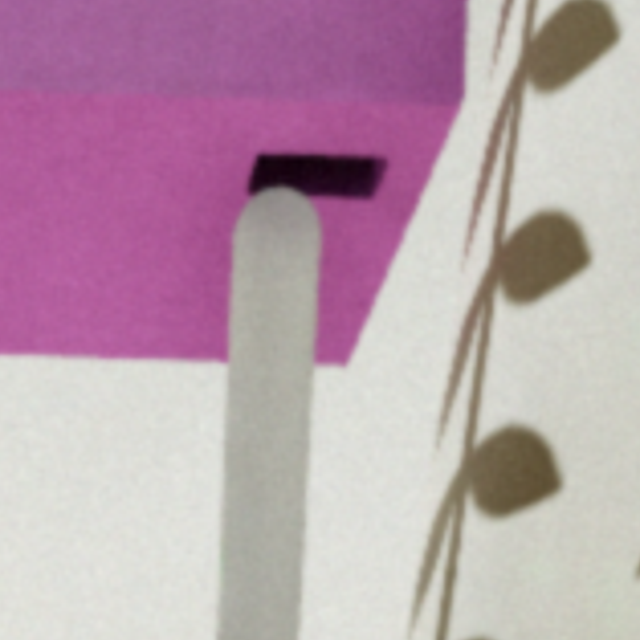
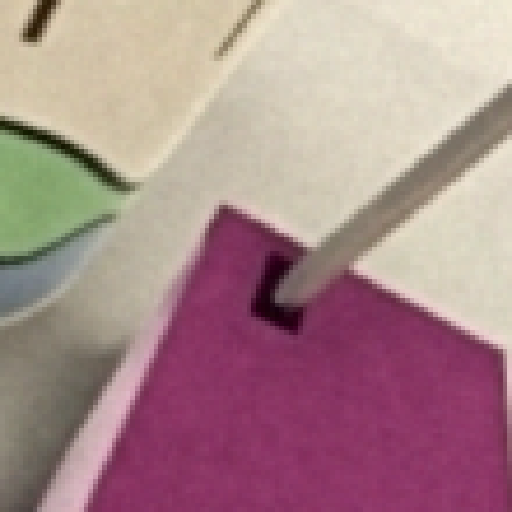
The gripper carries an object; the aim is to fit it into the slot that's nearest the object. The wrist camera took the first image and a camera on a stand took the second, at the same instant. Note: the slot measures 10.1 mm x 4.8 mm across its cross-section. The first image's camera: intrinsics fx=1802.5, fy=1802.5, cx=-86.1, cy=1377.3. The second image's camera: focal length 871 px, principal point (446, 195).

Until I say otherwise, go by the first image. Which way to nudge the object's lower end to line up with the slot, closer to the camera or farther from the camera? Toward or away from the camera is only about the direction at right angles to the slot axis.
farther
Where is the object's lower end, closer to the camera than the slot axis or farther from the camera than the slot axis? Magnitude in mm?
closer, 0.9 mm
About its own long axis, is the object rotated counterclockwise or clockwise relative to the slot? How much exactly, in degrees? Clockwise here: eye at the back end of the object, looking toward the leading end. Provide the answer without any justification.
clockwise, 2 degrees
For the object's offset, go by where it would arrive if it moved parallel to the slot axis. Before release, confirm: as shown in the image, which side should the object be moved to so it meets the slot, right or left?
Right
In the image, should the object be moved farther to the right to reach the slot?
Yes
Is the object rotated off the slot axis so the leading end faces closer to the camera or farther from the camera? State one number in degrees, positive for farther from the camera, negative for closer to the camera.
-14
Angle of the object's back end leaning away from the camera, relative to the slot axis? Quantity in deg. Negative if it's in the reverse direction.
14
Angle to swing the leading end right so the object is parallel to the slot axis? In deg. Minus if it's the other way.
-1
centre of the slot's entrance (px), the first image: (316, 176)
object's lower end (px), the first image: (279, 189)
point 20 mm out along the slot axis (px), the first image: (308, 436)
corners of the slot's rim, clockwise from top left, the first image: (257, 153), (390, 157), (374, 198), (245, 194)
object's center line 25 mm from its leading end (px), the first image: (261, 541)
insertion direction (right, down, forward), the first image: [0.03, -1.00, -0.01]
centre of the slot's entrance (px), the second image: (282, 291)
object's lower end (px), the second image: (280, 298)
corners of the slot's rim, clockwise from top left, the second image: (269, 249), (312, 271), (297, 337), (248, 313)
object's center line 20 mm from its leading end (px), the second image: (445, 162)
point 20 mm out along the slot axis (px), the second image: (396, 128)
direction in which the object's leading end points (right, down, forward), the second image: [-0.74, 0.60, 0.32]
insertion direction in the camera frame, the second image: [-0.55, 0.72, 0.42]
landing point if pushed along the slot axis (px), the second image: (273, 308)
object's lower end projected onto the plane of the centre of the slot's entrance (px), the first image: (279, 171)
